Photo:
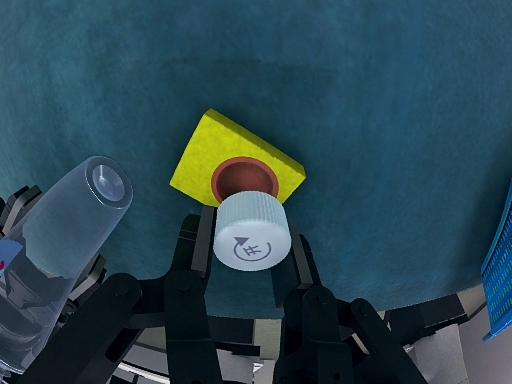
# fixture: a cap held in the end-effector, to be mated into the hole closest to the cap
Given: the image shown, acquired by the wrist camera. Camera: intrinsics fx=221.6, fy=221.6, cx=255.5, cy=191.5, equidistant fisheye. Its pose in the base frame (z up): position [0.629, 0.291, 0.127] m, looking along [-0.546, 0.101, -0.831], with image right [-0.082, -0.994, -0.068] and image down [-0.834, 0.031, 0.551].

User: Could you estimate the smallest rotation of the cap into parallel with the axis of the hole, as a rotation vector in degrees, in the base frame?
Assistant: [-7, 2, 0]
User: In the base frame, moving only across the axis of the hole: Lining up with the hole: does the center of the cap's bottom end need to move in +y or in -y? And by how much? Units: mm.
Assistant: +y, 6.3 mm
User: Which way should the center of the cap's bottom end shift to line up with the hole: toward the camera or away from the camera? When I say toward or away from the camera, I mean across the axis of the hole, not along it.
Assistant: Away
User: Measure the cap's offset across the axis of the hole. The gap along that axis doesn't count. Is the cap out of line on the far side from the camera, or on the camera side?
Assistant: On the camera side, 3.1 mm.
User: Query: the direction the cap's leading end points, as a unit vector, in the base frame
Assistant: [0.04, 0.13, -0.99]
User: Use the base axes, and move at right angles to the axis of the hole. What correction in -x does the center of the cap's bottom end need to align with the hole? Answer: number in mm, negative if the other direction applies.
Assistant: +1.6
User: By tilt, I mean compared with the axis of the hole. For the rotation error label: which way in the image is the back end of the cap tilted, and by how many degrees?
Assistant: Right, 8°
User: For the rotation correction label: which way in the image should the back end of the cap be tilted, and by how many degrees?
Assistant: Left, 8°
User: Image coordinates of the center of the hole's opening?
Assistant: (244, 187)
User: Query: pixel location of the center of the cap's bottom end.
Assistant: (250, 218)
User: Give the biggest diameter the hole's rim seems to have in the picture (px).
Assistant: 57 px
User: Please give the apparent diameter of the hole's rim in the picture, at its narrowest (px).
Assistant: 48 px
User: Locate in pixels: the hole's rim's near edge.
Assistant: (248, 162)
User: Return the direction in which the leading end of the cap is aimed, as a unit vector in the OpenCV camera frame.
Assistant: [-0.06, -0.57, 0.82]
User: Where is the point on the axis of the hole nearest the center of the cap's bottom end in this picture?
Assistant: (237, 221)
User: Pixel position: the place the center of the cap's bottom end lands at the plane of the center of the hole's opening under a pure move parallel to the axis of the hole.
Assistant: (255, 185)
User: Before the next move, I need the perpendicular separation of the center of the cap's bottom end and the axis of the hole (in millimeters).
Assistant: 6.5 mm
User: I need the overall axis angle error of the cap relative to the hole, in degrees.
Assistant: 8°
